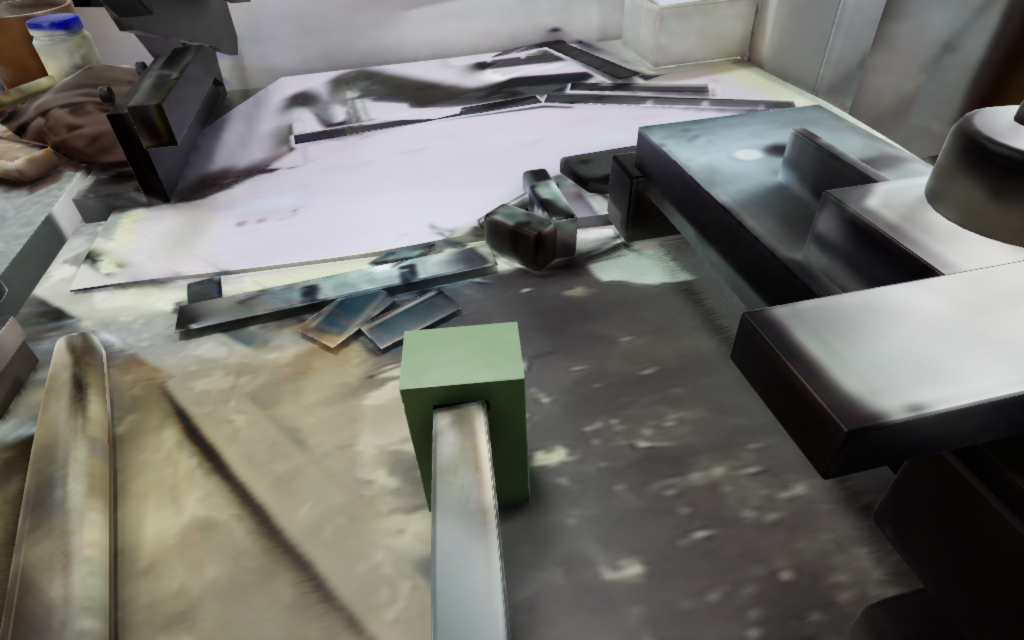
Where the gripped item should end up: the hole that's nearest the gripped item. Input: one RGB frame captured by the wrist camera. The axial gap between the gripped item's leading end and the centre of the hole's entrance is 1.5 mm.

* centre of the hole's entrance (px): (460, 408)
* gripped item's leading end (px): (459, 408)
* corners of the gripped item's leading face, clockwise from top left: (432, 409), (484, 400), (487, 407), (435, 416)
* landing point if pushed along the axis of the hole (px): (459, 405)

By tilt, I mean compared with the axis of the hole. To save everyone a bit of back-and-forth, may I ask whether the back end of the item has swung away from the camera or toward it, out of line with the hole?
Away

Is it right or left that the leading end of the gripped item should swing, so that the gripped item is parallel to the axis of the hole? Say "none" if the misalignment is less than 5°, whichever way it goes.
none

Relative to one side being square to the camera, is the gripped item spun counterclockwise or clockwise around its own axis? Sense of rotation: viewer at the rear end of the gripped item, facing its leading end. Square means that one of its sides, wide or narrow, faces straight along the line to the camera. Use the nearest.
counterclockwise

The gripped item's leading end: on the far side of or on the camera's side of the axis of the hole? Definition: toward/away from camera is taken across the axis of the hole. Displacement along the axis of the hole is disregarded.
camera's side

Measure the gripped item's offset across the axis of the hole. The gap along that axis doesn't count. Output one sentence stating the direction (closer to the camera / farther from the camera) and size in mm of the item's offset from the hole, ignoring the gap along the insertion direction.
The item is 1.7 mm closer to the camera.

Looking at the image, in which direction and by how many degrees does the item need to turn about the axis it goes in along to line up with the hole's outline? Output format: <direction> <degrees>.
clockwise 7

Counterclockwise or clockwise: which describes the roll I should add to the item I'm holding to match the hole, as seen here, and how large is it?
Clockwise, 7°.
